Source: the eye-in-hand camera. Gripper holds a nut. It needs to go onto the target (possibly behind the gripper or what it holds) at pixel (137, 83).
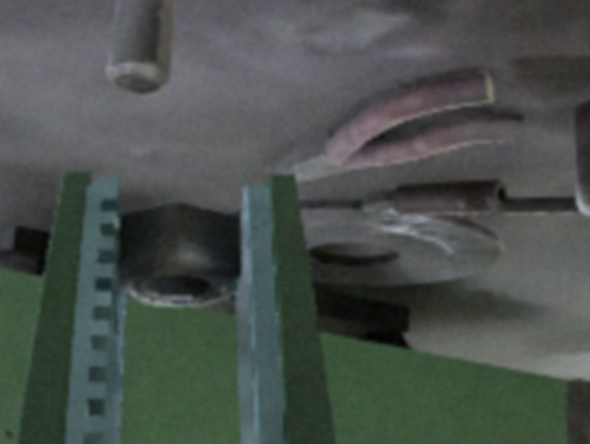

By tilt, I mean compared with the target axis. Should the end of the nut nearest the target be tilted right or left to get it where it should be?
right

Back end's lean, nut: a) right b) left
a

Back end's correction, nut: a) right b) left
b

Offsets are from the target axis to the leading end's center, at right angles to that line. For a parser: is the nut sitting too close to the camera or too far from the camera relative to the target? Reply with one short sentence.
It is too far from the camera.

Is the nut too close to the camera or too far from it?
Too far

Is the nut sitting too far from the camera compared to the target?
Yes

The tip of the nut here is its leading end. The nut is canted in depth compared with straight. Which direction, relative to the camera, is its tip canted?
Away from the camera

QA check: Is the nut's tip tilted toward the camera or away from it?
The tip is tilted 8° away from the camera.

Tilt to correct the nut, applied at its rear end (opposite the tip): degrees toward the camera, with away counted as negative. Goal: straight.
-8°

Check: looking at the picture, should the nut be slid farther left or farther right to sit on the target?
Farther left

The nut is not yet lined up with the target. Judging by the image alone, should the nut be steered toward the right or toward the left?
Toward the left

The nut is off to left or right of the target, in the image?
Right
